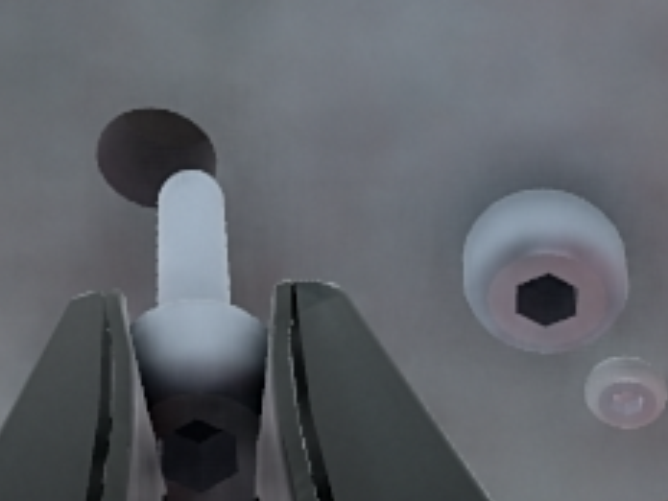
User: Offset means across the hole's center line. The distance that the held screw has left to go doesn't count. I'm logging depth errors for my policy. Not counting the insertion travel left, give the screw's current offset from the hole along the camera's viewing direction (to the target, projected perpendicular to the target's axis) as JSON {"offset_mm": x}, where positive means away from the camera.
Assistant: {"offset_mm": -3.9}
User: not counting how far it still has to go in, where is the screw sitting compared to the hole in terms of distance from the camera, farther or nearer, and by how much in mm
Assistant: nearer, 3.9 mm
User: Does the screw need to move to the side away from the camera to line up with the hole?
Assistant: Yes
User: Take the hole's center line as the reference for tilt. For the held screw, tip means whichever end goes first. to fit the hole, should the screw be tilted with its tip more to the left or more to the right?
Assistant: right
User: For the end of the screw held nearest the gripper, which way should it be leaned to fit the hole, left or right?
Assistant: left
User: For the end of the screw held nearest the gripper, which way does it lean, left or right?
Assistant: right
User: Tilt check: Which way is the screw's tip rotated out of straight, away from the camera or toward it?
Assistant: The tip is rotated 11° away from the camera.
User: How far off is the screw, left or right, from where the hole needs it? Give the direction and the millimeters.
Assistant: 3.3 mm right
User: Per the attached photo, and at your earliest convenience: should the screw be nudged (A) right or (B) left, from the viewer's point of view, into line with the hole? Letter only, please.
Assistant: B
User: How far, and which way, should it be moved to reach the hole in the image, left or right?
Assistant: 3.3 mm left
